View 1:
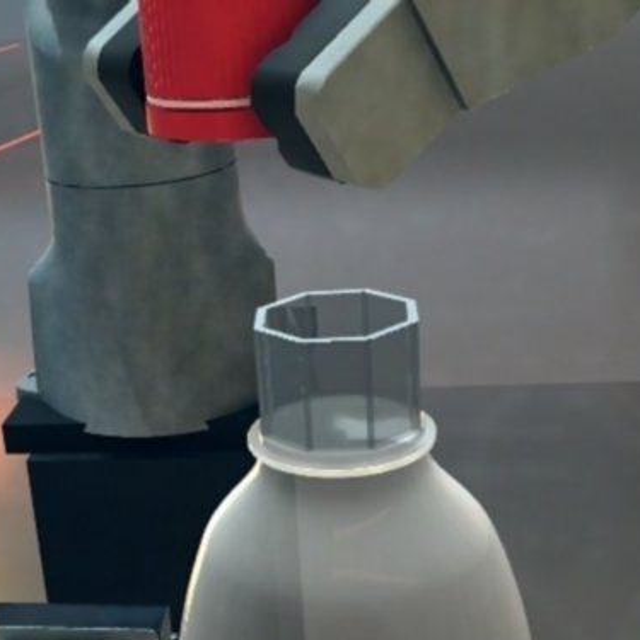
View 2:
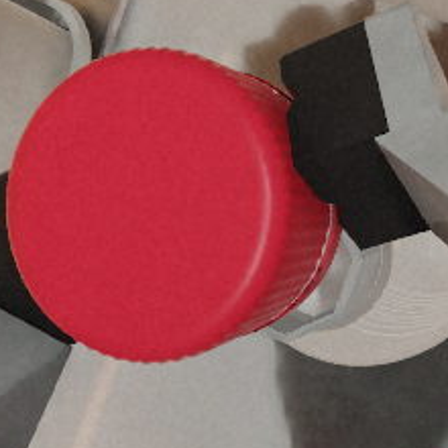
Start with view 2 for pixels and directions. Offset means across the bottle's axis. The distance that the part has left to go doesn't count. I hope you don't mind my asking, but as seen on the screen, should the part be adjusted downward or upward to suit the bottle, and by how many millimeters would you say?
Downward, 9.3 mm
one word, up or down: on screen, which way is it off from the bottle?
up
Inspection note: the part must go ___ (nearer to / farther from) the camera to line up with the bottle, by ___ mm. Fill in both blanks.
Farther from, 3.1 mm
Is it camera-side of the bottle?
Yes.
